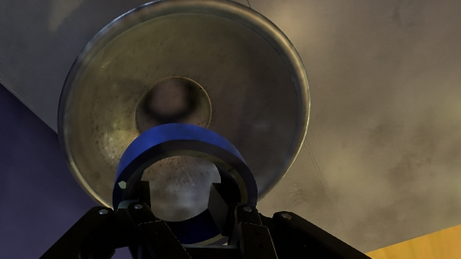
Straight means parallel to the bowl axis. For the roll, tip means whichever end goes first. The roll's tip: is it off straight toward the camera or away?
Away, by 5°.

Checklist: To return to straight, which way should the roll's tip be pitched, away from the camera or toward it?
The tip should be pitched 5° toward the camera.

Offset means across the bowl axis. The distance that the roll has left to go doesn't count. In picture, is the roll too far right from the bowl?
No

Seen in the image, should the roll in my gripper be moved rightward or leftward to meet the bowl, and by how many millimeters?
Rightward, 2 mm

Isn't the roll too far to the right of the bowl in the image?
No

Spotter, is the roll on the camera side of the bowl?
No
